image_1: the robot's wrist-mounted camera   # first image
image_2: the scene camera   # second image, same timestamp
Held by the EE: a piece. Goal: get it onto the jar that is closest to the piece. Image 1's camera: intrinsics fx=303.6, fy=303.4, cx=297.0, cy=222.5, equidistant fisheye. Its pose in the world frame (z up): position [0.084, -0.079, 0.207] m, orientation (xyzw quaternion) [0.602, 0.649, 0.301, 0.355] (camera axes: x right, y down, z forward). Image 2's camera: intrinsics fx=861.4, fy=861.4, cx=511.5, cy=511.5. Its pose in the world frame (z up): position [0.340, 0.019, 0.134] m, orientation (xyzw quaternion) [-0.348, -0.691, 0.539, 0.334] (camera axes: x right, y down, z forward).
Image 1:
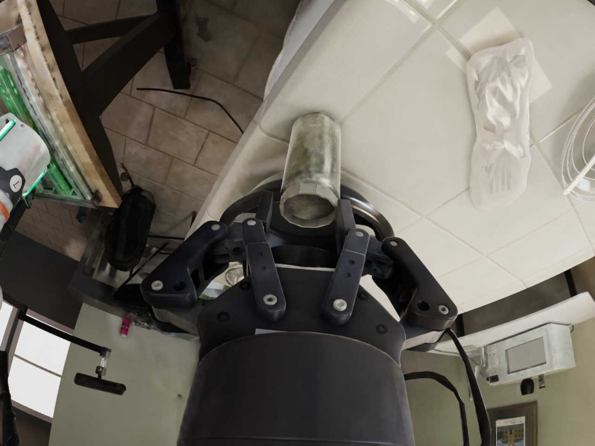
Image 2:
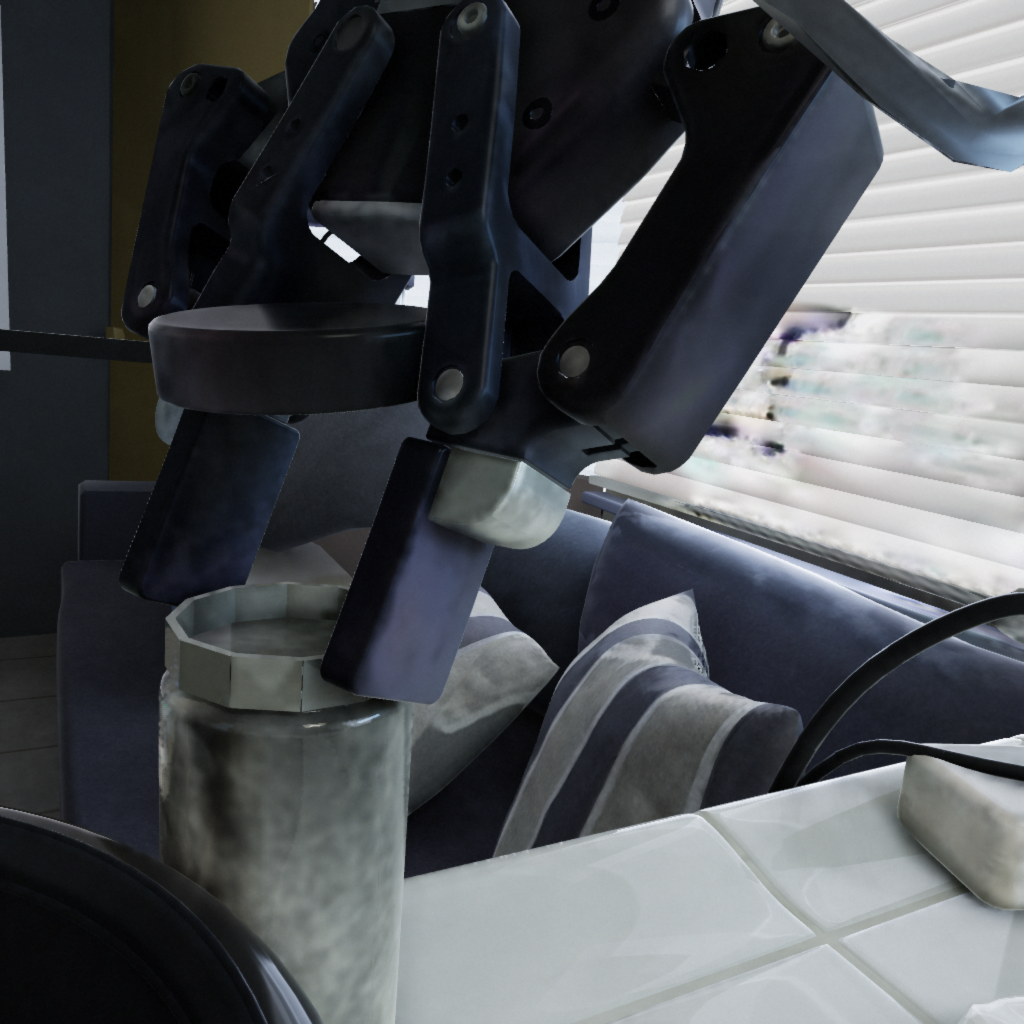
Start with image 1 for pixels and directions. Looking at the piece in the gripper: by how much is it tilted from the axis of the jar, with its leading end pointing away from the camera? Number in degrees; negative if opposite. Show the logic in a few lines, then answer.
If it were straight, the piece would be seen about 62° from end-on
It's seen about 71° from end-on
Its rear end leans 71 - 62 = 9° further from the camera, so its leading end points nearer to the camera
Final answer: -9
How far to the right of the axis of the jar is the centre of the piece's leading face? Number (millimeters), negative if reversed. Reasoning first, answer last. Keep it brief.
Leading end at (301, 259), jar at (308, 211)
Gap along the axis ≈ 37.1 mm
Pushed straight on, it lands at (306, 208)
Its miss has a component of 2.4 px to the left
Scale that way ≈ 1.53 px/mm
Offset = 2.4 / 1.53 = 1.6 mm
Final answer: -1.6
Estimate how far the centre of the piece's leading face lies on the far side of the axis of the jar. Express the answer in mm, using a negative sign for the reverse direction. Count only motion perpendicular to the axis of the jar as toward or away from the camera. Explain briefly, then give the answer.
Image 1: leading end at (301, 259), jar at (308, 211)
Image 2: leading end at (308, 385), jar at (293, 616)
Let g be the gap along the axis, d the offset away from image 1's camera, and s the offset to the right in image 1
s ≈ -1.6 mm
In image 1 it looks 27.9 mm out along the axis: 0.8 g + 0.6 d = 27.9
In image 2 it looks 36.1 mm out along the axis: 0.95 g - 0.22 d - 0.23 s = 36.1
Solving: g = 37.0 mm, d = -2.8 mm
Final answer: -2.8
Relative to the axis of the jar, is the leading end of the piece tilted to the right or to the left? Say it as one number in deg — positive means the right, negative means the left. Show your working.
Leading end at (301, 259)
10 mm back along its center line: (299, 275)
If it were straight, that would be at (299, 274)
The difference has a component of 0.0 px to the left
At about 1.76 px/mm, that's 0.0 / 1.76 = 0.0 mm
Its rear end leans asin(0.0 / 10) = 0° that way
Final answer: 0
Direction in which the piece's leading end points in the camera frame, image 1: [0.10, -0.89, 0.43]
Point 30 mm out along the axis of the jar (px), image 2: (300, 432)
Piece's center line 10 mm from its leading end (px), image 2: (303, 321)
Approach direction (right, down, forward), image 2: [-0.09, 0.98, 0.20]
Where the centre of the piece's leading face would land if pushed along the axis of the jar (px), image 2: (299, 610)
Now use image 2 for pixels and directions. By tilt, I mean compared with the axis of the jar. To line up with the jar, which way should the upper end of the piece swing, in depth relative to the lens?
Away from the lens
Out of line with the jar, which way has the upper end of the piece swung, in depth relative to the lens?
Toward the lens
